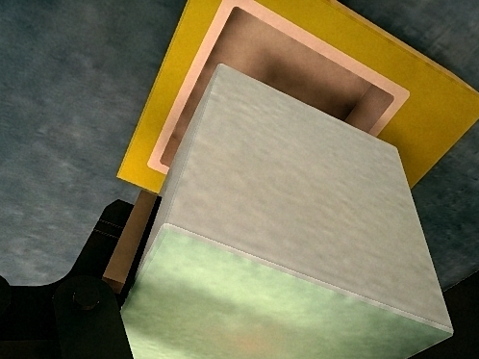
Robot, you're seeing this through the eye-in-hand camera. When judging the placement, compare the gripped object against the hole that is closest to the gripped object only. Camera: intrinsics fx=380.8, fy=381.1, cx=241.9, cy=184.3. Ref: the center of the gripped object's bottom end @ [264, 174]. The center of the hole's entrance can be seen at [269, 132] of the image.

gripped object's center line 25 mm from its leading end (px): [260, 220]
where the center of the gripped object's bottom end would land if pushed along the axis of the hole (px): [263, 153]
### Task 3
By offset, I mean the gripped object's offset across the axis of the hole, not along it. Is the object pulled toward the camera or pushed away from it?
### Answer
pushed
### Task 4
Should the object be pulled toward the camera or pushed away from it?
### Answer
pulled
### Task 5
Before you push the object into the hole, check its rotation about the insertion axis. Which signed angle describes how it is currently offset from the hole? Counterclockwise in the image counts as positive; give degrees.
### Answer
+2.5°
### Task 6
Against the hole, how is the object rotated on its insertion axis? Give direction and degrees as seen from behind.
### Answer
Anticlockwise 2.5°
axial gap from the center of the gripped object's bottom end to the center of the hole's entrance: 17.0 mm
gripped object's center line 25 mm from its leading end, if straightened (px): [267, 214]
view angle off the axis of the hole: 27.1°
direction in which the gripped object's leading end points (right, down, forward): [0.10, -0.67, 0.73]
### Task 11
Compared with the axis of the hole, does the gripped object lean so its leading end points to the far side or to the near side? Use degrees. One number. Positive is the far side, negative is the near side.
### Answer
-7.3
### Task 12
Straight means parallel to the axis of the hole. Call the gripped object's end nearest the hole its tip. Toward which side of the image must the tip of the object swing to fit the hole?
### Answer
Left
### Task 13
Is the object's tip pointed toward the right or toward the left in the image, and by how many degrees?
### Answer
Toward the right, 5.8°
